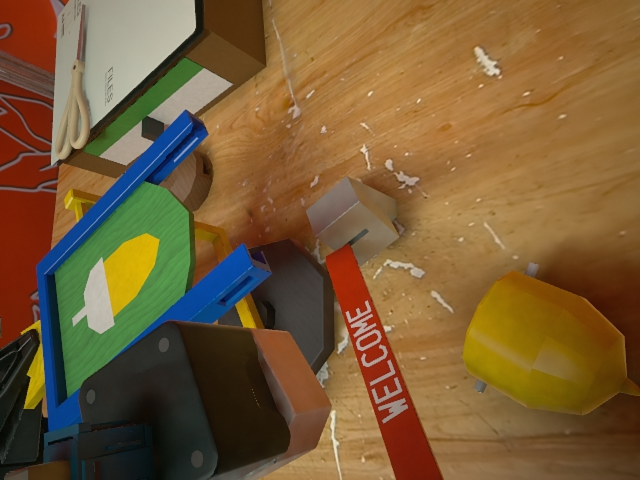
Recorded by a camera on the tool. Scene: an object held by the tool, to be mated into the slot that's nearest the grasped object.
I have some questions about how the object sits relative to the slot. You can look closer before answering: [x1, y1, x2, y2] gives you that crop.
[260, 200, 400, 340]
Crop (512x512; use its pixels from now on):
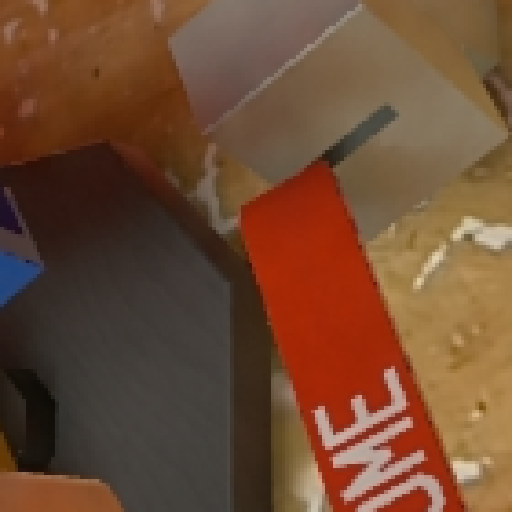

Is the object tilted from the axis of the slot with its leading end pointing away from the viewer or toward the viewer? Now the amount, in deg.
0 degrees

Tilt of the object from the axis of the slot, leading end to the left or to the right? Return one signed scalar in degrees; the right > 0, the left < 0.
1

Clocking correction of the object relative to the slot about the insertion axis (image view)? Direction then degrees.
CCW 9 deg

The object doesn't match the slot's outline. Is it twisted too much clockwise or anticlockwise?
clockwise

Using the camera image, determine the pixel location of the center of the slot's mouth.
(349, 143)

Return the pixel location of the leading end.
(282, 184)

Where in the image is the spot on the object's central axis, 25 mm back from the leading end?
(321, 292)

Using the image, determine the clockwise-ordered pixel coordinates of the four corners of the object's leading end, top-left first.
(236, 206), (322, 155), (328, 162), (242, 212)

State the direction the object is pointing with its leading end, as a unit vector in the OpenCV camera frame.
[-0.22, -0.66, 0.72]

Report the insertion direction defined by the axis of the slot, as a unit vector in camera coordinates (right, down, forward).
[-0.24, -0.65, 0.72]

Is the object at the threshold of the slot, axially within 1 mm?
No

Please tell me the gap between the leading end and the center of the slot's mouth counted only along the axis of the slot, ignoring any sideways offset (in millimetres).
3.1

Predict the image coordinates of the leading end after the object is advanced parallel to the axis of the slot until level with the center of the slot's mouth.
(277, 171)
